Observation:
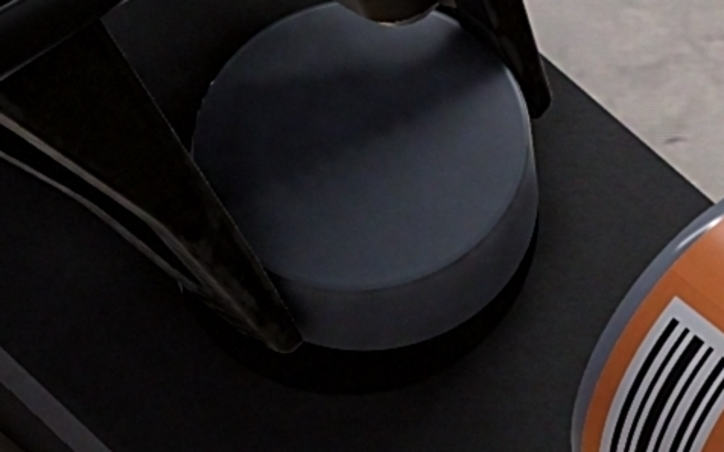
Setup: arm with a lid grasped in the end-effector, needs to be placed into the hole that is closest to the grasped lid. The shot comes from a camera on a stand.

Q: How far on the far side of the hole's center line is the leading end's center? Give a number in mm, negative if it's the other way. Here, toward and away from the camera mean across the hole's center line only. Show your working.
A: Leading end at (371, 201), hole at (353, 220)
Gap along the axis ≈ 8.2 mm
Pushed straight in, it lands at (376, 223)
Its miss has a component of 8.1 px to the near side
Scale that way ≈ 6.18 px/mm
Offset = 8.1 / 6.18 = 1.3 mm
Answer: -1.3

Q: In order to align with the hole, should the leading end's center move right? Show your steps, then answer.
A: Leading end at (371, 201), hole at (353, 220)
Gap along the axis ≈ 8.2 mm
Pushed straight in, it lands at (376, 223)
Its miss has a component of 21.9 px right
Scale that way ≈ 6.75 px/mm
Offset = 21.9 / 6.75 = 3.2 mm
Answer: No

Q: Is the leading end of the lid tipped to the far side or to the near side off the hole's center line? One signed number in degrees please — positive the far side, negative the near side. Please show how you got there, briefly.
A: If it were straight, the lid would be seen about 24° from end-on
It's seen about 29° from end-on
Its rear end leans 29 - 24 = 5° to the far side, so its leading end points to the near side
Answer: -5
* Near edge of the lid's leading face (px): (408, 345)
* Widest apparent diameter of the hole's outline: 371 px
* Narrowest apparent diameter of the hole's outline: 337 px
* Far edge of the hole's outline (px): (311, 59)
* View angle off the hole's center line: 24 degrees
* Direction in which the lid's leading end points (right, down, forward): [0.07, 0.46, 0.89]
